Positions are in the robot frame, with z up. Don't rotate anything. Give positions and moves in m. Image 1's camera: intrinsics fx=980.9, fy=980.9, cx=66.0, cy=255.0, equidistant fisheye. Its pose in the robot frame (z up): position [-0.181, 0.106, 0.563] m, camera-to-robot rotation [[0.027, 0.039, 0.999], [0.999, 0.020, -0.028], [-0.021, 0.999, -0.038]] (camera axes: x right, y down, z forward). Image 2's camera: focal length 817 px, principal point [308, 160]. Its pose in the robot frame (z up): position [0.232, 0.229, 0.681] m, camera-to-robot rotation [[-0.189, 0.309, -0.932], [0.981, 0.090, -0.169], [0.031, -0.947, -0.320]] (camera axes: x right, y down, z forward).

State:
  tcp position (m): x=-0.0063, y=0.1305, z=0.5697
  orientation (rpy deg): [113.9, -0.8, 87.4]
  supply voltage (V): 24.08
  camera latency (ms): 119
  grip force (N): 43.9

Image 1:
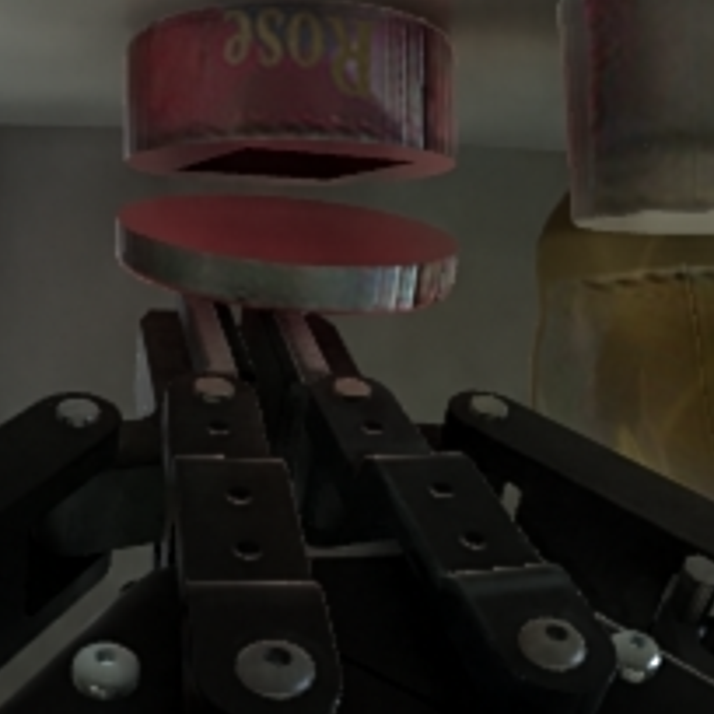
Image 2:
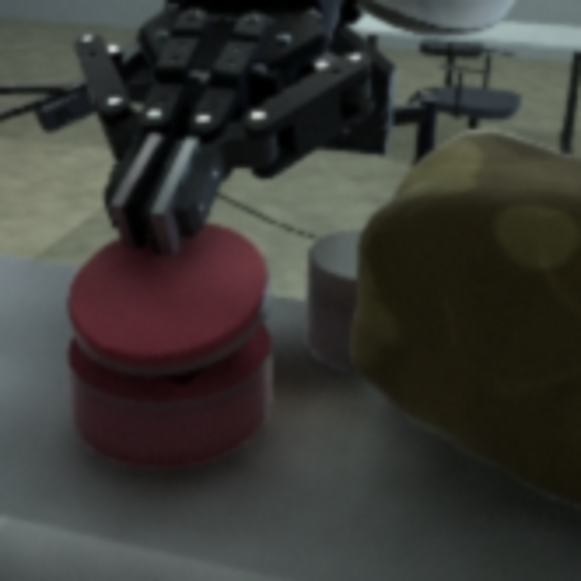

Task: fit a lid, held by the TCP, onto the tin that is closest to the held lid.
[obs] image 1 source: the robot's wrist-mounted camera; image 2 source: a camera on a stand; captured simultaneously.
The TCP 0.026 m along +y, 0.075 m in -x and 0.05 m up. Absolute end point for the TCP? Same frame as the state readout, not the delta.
x=-0.0813, y=0.1565, z=0.6197

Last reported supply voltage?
24.08 V
